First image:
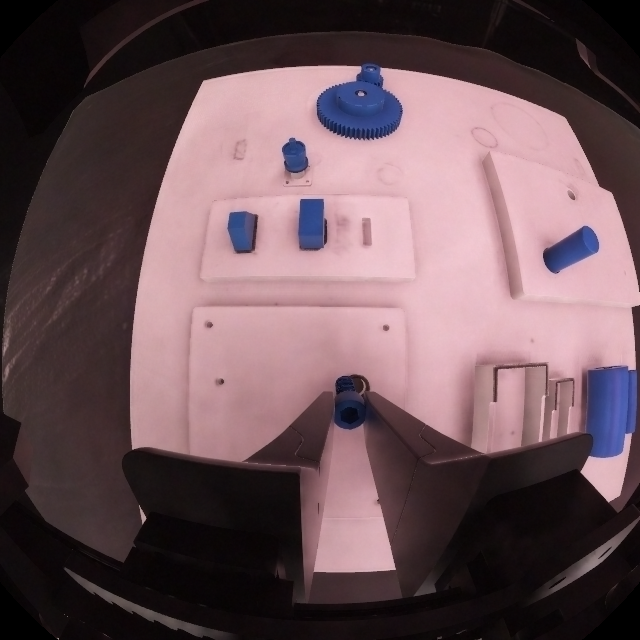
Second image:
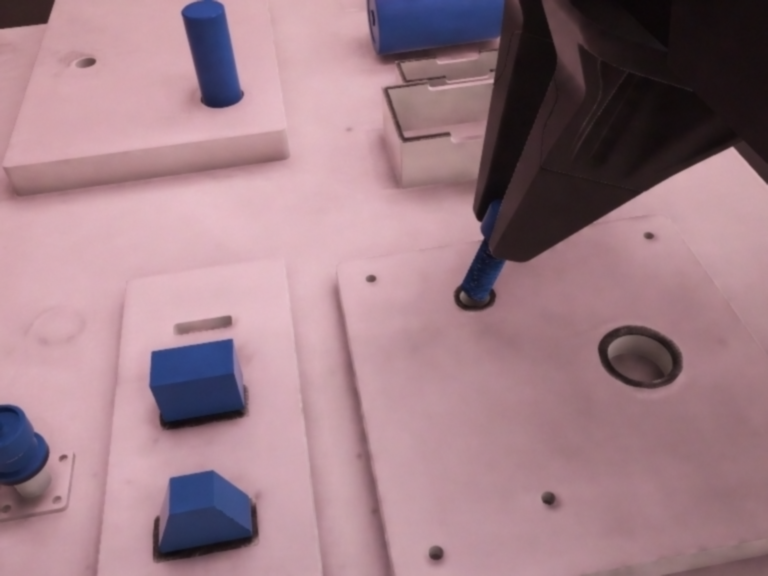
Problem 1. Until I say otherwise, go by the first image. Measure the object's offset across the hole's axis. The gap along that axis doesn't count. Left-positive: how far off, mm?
6.2 mm
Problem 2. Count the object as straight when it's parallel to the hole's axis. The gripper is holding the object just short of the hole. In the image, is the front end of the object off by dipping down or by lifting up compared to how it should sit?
up
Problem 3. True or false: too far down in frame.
False
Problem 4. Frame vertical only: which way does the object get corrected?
Toward the bottom
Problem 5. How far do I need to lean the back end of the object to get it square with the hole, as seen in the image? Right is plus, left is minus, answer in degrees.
-2°
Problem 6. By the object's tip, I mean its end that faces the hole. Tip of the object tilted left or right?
Left
